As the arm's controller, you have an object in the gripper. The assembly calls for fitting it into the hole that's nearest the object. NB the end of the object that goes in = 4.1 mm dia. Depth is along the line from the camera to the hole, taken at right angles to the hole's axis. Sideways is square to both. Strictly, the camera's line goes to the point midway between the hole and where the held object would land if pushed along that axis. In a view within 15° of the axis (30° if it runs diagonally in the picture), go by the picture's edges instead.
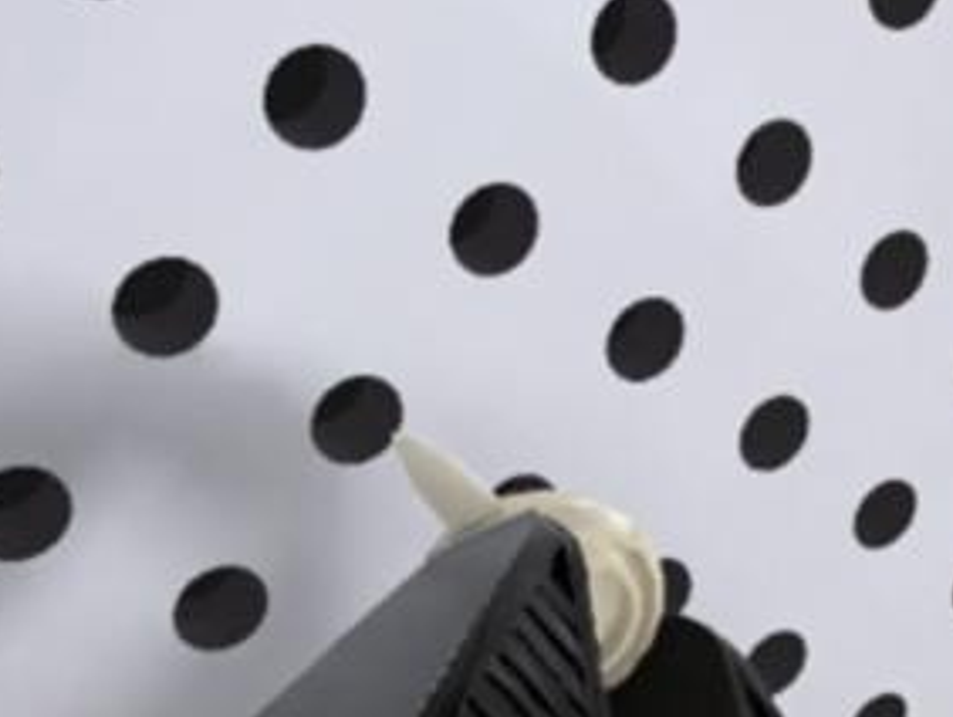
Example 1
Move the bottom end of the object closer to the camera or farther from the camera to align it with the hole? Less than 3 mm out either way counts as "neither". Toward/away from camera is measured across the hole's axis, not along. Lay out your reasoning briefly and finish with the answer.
Leading end at [390, 431], hole at [357, 420]
Gap along the axis ≈ 9.2 mm
Pushed straight in, it lands at [358, 395]
Its miss has a component of 18.4 px closer to the camera
Scale that way ≈ 8.22 px/mm
Offset = 18.4 / 8.22 = 2.2 mm
Final answer: neither
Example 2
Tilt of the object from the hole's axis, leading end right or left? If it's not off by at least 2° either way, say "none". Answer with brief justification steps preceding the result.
Leading end at [390, 431]
20 mm back along its center line: [477, 521]
If it were straight, that would be at [474, 523]
The difference has a component of 3.3 px right
At about 11.34 px/mm, that's 3.3 / 11.34 = 0.3 mm
Its back end leans asin(0.3 / 20) = 1° that way, so its leading end points left
Final answer: none
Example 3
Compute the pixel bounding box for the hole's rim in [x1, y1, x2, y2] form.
[311, 375, 402, 465]
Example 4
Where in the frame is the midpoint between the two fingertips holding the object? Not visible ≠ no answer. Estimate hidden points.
[589, 583]
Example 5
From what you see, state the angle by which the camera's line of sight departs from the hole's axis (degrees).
32
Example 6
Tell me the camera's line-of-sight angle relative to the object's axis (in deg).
34
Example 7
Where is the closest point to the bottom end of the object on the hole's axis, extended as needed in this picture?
[389, 457]
